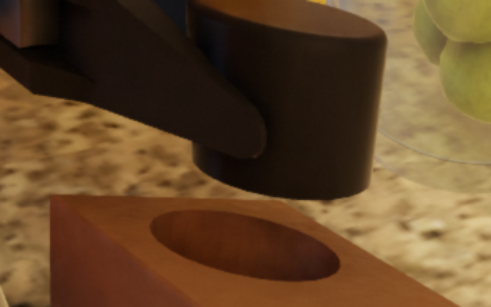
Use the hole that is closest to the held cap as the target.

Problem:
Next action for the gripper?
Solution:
Swing the held cap's rear end 6° to the right and 6° away from the viewer, pivoting on its leading end. Move the held cap 4 mm to the left and 4 mm toward the viewer. Then guide it straight in.

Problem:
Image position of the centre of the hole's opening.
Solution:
(249, 243)

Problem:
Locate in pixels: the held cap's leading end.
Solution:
(284, 165)

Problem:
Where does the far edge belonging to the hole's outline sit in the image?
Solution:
(254, 216)

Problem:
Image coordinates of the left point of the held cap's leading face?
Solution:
(191, 151)

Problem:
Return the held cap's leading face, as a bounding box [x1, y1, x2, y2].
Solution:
[191, 134, 370, 200]

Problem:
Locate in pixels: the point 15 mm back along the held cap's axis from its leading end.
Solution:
(288, 73)

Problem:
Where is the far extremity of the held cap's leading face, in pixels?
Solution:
(286, 137)

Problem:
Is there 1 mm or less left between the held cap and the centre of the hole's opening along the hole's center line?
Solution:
No

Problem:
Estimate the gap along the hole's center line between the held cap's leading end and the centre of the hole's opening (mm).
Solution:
14

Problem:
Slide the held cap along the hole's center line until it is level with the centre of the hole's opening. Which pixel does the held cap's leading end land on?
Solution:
(272, 242)
